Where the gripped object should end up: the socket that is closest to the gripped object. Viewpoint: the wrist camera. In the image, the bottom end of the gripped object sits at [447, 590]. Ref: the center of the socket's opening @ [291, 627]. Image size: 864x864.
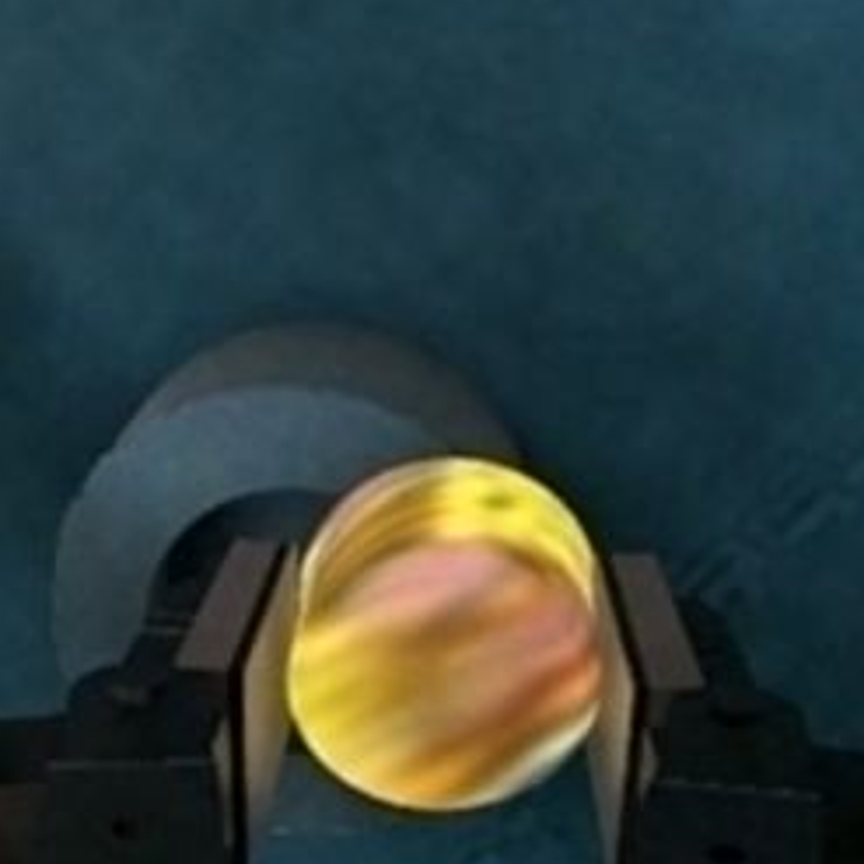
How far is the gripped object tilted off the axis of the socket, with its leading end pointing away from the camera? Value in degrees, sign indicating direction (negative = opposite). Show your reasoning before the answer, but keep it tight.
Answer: If it were straight, the gripped object would be seen about 24° from end-on
It's seen about 28° from end-on
Its tail end leans 28 - 24 = 4° further from the camera, so its leading end points nearer to the camera
Answer: -4
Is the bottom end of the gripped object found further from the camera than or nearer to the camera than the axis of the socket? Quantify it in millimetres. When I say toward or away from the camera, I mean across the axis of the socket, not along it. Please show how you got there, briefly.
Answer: Leading end at [447, 590], socket at [291, 627]
Gap along the axis ≈ 13.1 mm
Pushed straight in, it lands at [448, 549]
Its miss has a component of 103.7 px nearer to the camera
Scale that way ≈ 7.03 px/mm
Offset = 103.7 / 7.03 = 14.8 mm
Answer: Nearer, 14.8 mm
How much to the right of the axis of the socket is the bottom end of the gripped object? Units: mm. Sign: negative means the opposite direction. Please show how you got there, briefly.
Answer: Leading end at [447, 590], socket at [291, 627]
Gap along the axis ≈ 13.1 mm
Pushed straight in, it lands at [448, 549]
Its miss has a component of 142.5 px to the right
Scale that way ≈ 7.75 px/mm
Offset = 142.5 / 7.75 = 18.4 mm
Answer: 18.4
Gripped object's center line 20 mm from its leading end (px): [441, 679]
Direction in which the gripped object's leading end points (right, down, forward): [0.07, -0.29, 0.96]
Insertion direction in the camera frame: [0.05, -0.21, 0.98]
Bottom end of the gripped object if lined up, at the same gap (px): [278, 672]
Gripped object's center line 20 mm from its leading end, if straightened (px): [444, 666]
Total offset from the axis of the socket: 23.6 mm
